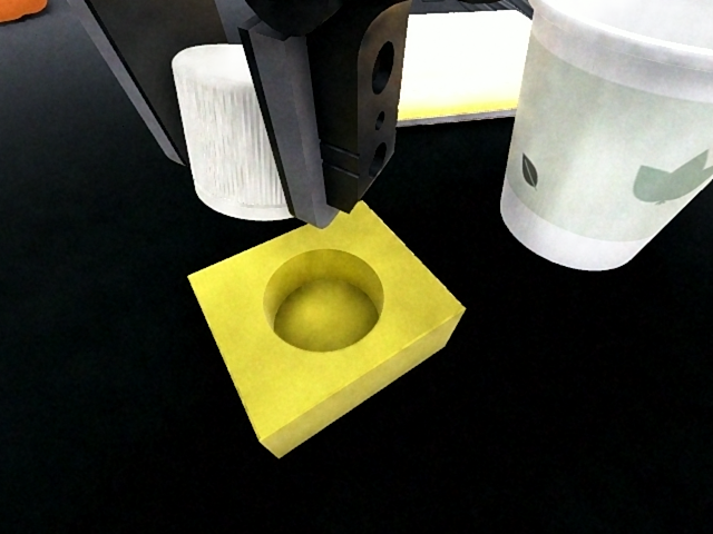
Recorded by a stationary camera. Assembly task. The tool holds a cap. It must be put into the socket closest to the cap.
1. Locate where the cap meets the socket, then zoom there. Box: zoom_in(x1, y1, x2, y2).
zoom_in(40, 90, 410, 460)
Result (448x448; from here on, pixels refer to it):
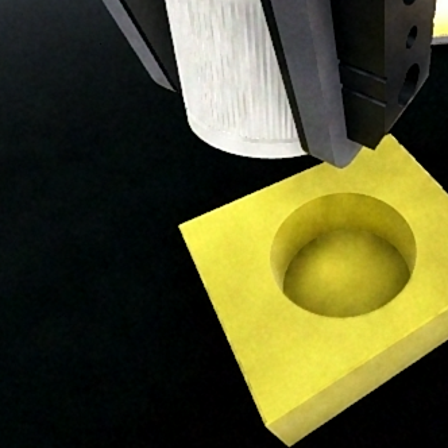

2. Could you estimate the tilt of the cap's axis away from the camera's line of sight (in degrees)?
60

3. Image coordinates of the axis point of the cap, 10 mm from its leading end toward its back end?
(268, 64)

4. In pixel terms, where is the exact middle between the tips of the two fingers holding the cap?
(272, 67)

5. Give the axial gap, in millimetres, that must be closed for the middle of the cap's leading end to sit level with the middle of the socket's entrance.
22 mm

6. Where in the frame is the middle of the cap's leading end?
(270, 115)

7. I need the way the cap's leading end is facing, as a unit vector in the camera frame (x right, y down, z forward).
[-0.15, 0.73, 0.66]

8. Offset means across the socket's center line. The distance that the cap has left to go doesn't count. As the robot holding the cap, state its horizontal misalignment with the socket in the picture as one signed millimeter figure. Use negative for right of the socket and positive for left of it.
+9 mm

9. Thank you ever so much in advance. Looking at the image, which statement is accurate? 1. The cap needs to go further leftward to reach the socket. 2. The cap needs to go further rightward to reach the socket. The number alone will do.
2

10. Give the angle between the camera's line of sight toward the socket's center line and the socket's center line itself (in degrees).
32

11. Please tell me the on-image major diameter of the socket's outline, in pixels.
147

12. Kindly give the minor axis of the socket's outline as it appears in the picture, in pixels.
124

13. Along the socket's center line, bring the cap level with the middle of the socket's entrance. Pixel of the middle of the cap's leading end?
(289, 189)

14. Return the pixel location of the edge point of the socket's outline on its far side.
(331, 193)

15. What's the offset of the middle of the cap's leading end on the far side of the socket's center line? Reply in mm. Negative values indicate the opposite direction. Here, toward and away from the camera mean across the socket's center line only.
+19

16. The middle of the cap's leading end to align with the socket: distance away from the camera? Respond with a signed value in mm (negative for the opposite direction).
-19

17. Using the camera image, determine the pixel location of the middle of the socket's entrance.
(343, 248)

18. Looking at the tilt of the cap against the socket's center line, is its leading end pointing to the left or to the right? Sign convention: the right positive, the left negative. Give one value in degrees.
-10

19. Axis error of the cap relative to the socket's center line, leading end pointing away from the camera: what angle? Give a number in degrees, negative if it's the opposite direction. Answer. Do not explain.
-9

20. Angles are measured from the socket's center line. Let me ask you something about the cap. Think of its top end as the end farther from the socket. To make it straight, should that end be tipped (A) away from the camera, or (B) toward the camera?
B
